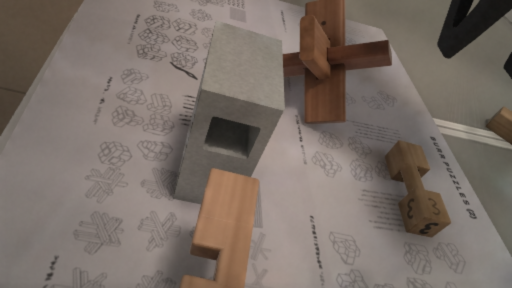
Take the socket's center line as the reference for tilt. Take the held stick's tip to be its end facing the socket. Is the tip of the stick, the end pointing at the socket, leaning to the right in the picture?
Yes

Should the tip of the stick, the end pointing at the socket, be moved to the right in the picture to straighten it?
No

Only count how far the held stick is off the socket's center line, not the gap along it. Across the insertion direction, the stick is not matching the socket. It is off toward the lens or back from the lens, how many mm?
Back from the lens, 5 mm.

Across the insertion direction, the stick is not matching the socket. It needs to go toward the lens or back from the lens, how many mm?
Toward the lens, 5 mm.

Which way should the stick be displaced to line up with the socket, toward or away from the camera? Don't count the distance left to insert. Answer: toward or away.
toward

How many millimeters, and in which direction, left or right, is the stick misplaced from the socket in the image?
2 mm, right

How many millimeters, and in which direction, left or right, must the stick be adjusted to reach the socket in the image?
2 mm, left

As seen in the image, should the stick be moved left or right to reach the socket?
Left

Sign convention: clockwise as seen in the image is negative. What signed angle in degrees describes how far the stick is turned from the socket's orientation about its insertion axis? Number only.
4

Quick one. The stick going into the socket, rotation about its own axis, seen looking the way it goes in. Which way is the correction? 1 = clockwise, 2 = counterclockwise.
1
